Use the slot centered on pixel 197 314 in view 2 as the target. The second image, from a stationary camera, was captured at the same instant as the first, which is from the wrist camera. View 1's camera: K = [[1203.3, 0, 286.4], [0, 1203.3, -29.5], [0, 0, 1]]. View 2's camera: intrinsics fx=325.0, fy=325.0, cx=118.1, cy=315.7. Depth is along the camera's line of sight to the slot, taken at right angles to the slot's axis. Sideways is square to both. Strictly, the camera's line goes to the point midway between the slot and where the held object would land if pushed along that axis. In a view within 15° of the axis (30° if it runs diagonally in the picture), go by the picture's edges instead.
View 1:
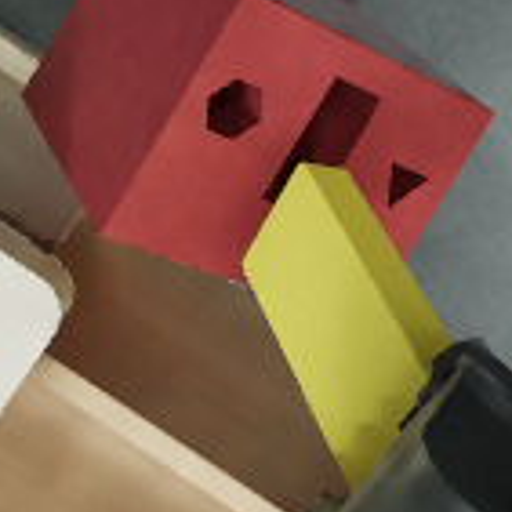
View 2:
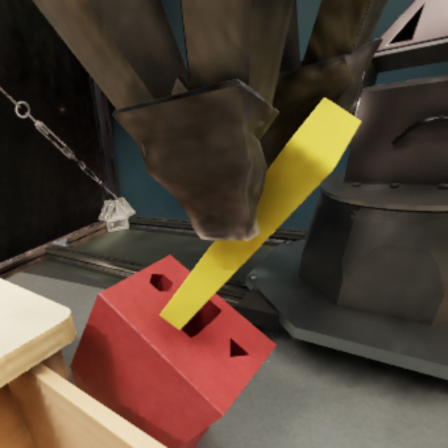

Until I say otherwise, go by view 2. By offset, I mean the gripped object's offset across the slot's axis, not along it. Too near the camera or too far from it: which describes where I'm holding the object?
Too near the camera.
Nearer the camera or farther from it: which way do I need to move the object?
Farther from it.
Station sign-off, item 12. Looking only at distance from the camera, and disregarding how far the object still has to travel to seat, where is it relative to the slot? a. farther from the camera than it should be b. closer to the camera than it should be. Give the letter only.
b
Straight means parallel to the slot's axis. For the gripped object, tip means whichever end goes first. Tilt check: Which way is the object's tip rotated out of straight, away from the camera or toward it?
The tip is rotated 12.8° away from the camera.
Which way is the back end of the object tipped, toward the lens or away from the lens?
Toward the lens
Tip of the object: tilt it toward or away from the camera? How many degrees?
Toward, 12.8°
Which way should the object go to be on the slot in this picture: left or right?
right
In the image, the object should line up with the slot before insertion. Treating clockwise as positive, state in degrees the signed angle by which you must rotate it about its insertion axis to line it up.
+11.0°
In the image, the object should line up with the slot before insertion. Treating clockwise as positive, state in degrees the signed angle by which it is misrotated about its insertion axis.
-11.0°
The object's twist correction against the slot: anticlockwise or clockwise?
The twist correction is clockwise.
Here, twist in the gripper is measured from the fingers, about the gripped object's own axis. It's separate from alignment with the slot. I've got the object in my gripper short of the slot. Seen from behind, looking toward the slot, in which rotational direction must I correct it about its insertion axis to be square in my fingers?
Clockwise
